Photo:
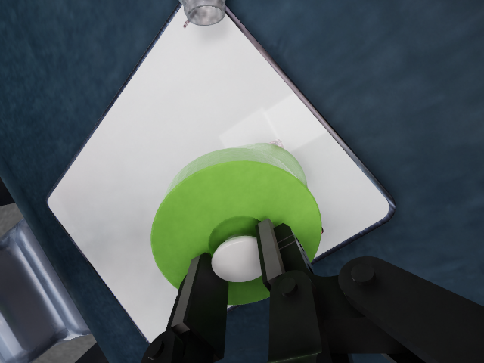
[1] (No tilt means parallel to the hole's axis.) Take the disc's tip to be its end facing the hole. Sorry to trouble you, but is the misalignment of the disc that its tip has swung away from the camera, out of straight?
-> No

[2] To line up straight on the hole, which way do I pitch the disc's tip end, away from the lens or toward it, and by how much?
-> Away from the lens, 9°

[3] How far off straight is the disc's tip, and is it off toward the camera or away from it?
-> 9°, toward the camera
